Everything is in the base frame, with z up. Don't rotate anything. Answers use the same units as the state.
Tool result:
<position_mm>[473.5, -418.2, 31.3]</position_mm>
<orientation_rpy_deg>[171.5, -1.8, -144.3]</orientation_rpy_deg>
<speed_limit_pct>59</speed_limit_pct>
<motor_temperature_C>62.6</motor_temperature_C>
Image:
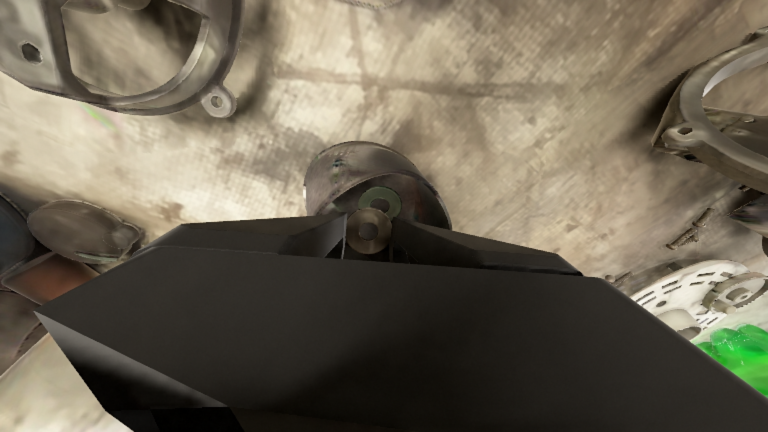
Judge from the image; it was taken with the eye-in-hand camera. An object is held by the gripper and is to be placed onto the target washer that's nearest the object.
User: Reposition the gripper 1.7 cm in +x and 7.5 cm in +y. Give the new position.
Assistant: [490.5, -343.2, 31.3]

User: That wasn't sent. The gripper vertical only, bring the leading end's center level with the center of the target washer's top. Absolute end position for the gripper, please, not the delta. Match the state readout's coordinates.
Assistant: [473.5, -418.2, 4.7]
